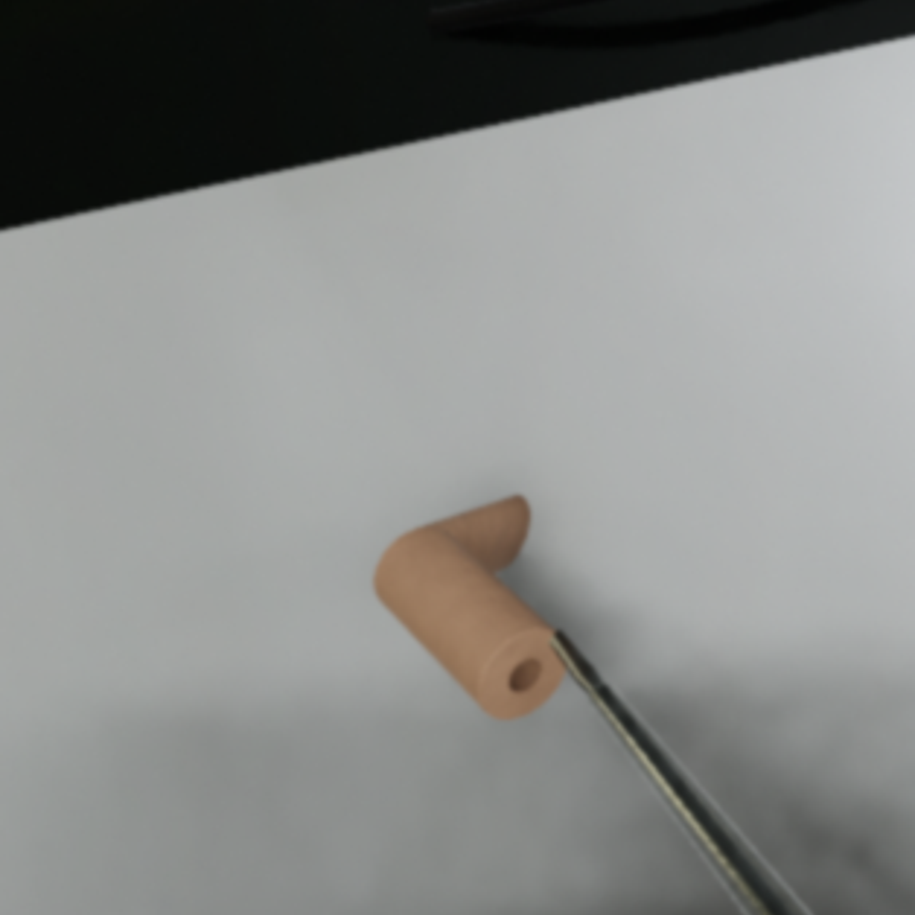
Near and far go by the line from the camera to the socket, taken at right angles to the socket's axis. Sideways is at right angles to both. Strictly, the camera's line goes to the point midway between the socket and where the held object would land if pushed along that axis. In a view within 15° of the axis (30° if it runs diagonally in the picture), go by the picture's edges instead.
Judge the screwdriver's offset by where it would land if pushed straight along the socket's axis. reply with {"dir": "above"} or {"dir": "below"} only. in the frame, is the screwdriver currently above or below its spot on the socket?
{"dir": "above"}
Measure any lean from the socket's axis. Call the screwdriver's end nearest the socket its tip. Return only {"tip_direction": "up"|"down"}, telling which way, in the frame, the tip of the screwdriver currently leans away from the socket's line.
{"tip_direction": "up"}
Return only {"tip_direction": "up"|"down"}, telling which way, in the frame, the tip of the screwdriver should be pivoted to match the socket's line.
{"tip_direction": "down"}
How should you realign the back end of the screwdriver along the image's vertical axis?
Tilt it up
